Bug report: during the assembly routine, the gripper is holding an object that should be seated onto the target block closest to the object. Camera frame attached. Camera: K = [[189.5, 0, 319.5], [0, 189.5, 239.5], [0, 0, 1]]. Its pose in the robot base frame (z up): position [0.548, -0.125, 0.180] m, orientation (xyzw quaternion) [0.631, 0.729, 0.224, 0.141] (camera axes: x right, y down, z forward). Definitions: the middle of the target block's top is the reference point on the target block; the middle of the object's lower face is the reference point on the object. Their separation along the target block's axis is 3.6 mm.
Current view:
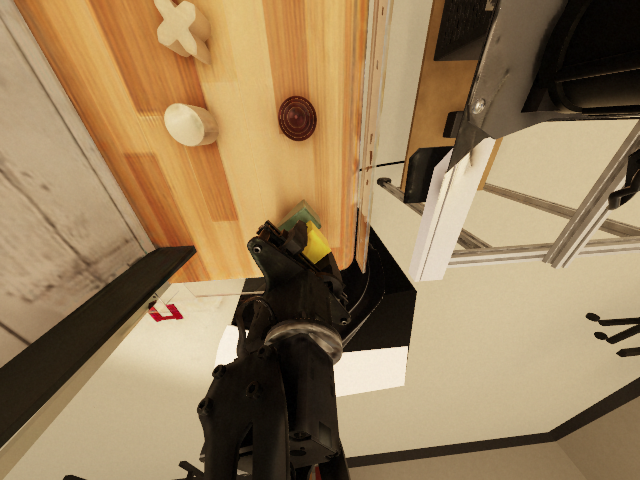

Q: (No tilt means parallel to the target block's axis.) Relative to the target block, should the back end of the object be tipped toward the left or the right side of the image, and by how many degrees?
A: Toward the left side, 4 degrees

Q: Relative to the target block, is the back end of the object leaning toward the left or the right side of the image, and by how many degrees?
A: Toward the right side, 4 degrees

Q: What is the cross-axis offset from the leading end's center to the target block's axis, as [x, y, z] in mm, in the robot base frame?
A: [0.1, -18.4, 0.0]

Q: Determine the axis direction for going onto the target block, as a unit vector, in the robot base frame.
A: [0.00, 0.00, -1.00]

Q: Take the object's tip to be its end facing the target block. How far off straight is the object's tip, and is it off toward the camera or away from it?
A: 7°, away from the camera

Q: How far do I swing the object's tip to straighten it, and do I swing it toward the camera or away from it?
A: 7°, toward the camera

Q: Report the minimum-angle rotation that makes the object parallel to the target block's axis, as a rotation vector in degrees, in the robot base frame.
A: [3, 8, 0]

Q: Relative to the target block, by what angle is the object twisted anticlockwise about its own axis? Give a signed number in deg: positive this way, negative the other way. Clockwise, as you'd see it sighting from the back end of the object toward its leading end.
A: -1

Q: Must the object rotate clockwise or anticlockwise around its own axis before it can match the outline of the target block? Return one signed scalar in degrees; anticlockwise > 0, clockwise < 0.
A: 1
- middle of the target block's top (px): (291,234)
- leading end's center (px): (308,238)
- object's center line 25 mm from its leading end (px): (310,248)
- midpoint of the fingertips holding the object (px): (309,242)
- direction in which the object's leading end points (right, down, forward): [-0.15, -0.39, 0.91]
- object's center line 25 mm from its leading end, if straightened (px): (308,251)
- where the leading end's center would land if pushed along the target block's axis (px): (308,236)
